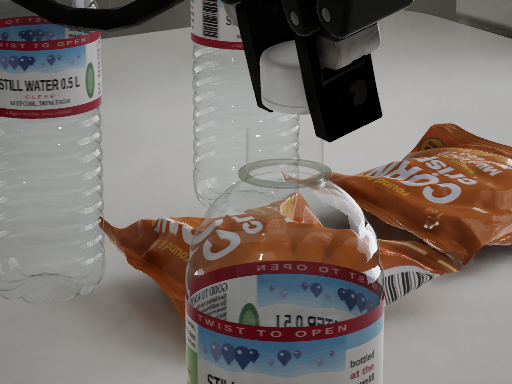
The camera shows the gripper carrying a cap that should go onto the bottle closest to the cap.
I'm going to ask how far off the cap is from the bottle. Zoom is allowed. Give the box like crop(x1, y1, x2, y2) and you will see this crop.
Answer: crop(150, 10, 380, 240)
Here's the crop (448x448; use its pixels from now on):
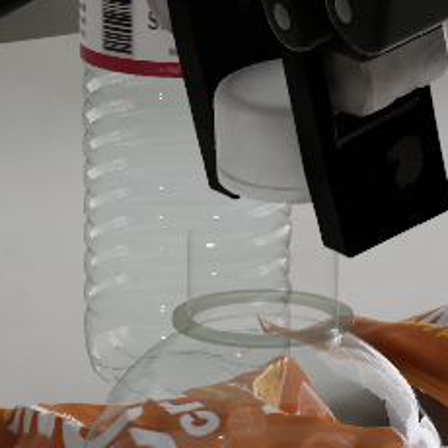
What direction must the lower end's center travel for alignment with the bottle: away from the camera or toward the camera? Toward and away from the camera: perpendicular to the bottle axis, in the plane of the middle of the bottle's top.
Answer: toward
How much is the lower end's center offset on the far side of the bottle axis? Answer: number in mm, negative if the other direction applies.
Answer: 5
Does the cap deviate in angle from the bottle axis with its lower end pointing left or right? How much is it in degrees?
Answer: right, 3.6 degrees
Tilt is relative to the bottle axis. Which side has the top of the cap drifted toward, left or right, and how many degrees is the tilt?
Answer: Left, 3.6°
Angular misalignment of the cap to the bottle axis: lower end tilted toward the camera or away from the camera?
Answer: away
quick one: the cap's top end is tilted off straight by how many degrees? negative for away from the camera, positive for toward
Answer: +7.4°
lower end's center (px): (305, 170)
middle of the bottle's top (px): (263, 312)
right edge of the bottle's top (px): (354, 313)
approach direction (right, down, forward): [0.00, 0.96, 0.30]
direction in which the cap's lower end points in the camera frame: [0.07, 0.91, 0.41]
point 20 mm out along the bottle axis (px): (263, 193)
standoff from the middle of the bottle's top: 23 mm
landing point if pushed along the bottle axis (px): (304, 305)
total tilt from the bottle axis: 8.2 degrees
